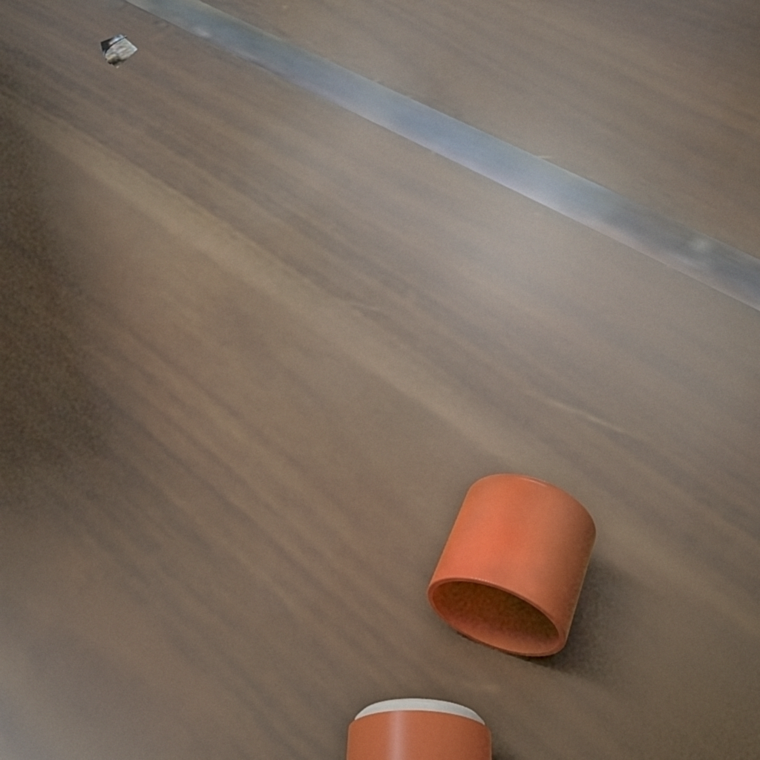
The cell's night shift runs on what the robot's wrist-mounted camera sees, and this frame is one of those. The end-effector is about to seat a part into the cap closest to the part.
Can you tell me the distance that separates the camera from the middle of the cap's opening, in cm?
17.4 cm

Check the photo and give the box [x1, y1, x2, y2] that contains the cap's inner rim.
[432, 581, 559, 653]

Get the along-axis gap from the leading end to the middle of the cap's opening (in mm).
22.6

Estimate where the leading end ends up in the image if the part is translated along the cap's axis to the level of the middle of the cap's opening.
(461, 606)

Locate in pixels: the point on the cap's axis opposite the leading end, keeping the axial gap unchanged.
(454, 732)

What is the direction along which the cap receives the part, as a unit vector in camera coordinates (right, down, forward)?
[0.38, -0.72, 0.57]

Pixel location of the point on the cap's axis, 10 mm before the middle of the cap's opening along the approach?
(477, 666)

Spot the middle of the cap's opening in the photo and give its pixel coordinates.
(494, 618)

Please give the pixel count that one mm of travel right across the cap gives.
5.4

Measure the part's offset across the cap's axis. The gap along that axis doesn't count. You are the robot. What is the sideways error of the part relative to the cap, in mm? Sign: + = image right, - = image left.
-6.5 mm

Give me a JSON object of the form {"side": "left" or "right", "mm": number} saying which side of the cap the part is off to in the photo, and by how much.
{"side": "left", "mm": 6.5}

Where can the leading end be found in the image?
(419, 717)

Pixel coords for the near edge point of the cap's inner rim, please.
(505, 591)

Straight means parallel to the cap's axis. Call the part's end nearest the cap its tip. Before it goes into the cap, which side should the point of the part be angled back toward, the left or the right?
It should be angled back toward the right.

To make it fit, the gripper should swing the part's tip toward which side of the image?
Right
